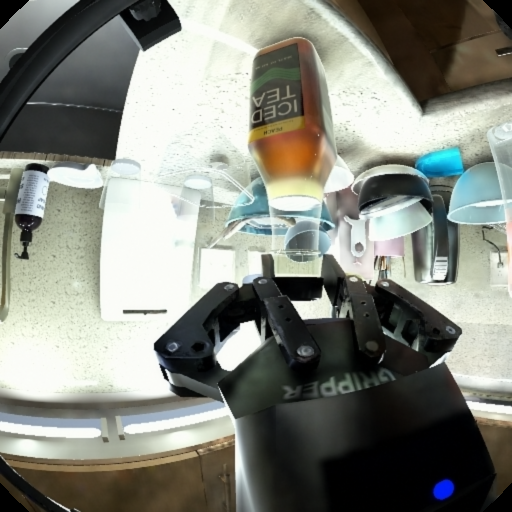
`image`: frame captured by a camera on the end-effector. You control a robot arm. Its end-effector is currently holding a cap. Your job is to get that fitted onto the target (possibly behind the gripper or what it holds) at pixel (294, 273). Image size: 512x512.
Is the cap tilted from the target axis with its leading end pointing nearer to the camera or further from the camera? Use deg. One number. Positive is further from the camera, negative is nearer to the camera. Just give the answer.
4
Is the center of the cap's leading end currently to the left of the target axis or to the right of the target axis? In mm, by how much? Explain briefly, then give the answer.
Leading end at (296, 277), target at (294, 273)
Gap along the axis ≈ 2.6 mm
Pushed straight on, it lands at (296, 273)
Its miss has a component of 2.4 px to the right
Scale that way ≈ 1.37 px/mm
Offset = 2.4 / 1.37 = 1.8 mm
=> right, 1.8 mm
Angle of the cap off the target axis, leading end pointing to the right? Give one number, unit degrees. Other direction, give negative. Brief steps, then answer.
Leading end at (296, 277)
10 mm back along its center line: (296, 291)
If it were straight, that would be at (296, 291)
The difference has a component of 0.1 px to the right
At about 1.37 px/mm, that's 0.1 / 1.37 = 0.1 mm
Its back end leans asin(0.1 / 10) = 1° that way, so its leading end points to the left
=> -1
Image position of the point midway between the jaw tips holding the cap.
(295, 266)
